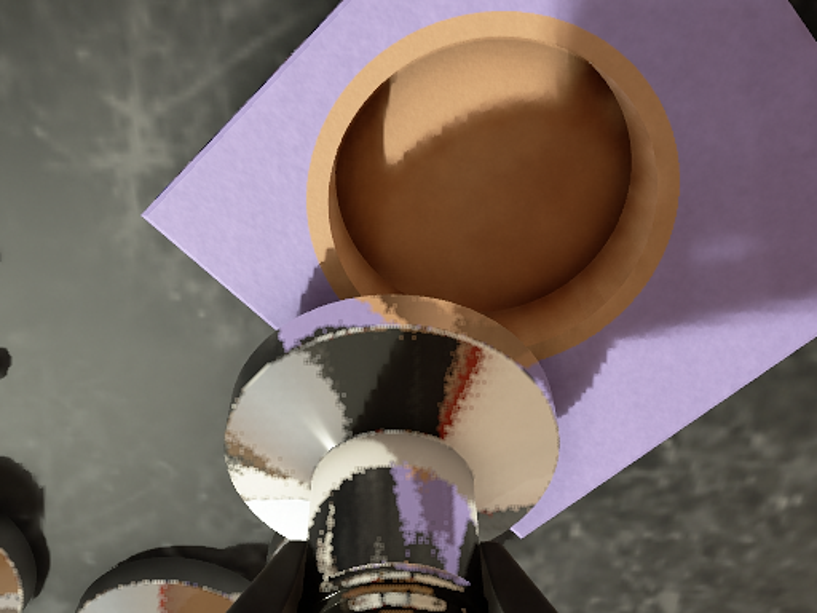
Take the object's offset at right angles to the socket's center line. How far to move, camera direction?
32.3 mm toward the camera.
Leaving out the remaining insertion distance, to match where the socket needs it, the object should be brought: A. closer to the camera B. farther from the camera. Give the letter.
A
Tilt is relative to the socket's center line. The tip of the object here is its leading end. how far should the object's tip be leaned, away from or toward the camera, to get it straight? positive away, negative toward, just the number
+8.6°
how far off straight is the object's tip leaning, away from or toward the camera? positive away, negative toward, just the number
-8.6°
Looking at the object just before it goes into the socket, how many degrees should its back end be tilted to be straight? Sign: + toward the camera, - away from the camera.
+8.6°
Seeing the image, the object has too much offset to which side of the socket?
The left
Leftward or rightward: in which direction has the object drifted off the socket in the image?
Leftward
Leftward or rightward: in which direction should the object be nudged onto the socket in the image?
Rightward
